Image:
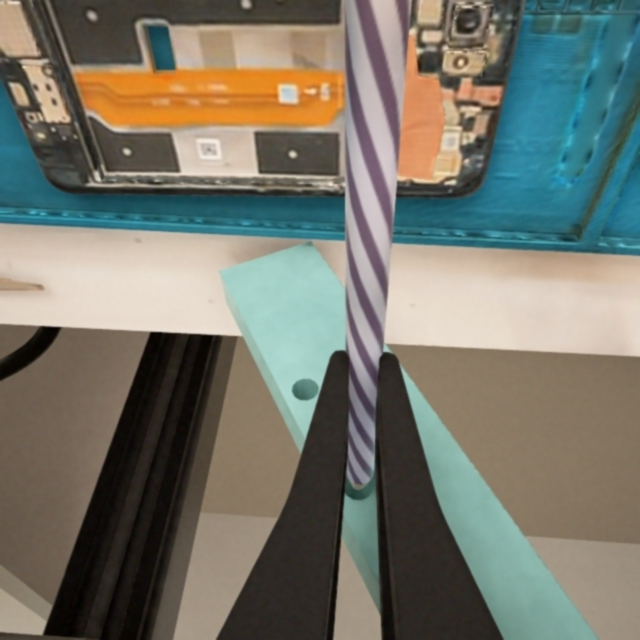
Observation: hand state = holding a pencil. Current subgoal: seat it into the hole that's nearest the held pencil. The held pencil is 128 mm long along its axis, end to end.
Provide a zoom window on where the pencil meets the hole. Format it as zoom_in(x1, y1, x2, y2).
zoom_in(310, 410, 420, 520)
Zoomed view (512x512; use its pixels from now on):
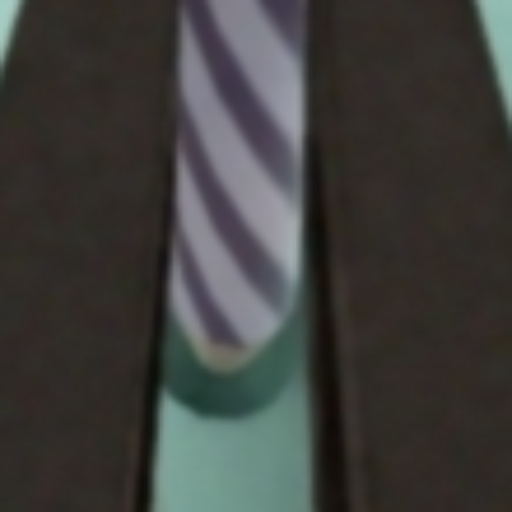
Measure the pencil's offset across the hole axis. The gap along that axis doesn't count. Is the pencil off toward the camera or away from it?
toward
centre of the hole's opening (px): [223, 351]
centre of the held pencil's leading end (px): [224, 350]
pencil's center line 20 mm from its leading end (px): [230, 191]
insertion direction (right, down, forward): [0.03, 0.67, 0.74]
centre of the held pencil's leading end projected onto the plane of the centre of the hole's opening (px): [222, 379]
